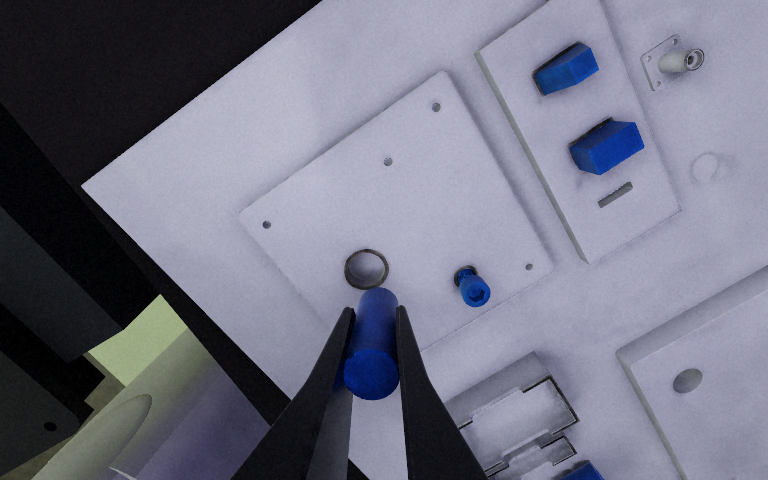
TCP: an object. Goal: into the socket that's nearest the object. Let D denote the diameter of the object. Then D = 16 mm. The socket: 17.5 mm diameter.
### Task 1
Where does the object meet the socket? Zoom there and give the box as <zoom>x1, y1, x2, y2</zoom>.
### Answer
<zoom>270, 210, 470, 410</zoom>
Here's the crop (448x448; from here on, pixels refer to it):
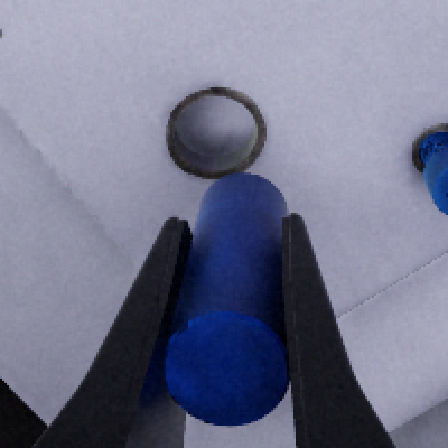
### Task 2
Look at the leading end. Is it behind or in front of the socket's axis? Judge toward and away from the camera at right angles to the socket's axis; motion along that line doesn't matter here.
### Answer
behind
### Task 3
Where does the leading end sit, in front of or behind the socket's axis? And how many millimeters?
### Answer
behind, 1.3 mm
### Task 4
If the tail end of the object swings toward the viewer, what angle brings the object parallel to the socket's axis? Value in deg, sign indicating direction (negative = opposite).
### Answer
-6.3
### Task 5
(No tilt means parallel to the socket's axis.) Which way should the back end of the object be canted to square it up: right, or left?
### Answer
It should be canted right.
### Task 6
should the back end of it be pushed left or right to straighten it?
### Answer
right
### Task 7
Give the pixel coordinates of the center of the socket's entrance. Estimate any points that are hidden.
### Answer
(215,134)
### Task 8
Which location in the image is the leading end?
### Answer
(243,214)
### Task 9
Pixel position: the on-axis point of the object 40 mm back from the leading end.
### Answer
(229,334)
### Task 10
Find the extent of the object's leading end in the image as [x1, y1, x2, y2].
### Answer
[199, 172, 288, 255]
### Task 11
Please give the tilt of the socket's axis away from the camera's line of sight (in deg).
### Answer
23.9°
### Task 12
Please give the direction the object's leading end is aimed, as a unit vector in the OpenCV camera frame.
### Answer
[0.03, -0.23, 0.97]
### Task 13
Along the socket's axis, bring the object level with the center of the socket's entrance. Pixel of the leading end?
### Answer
(233,138)
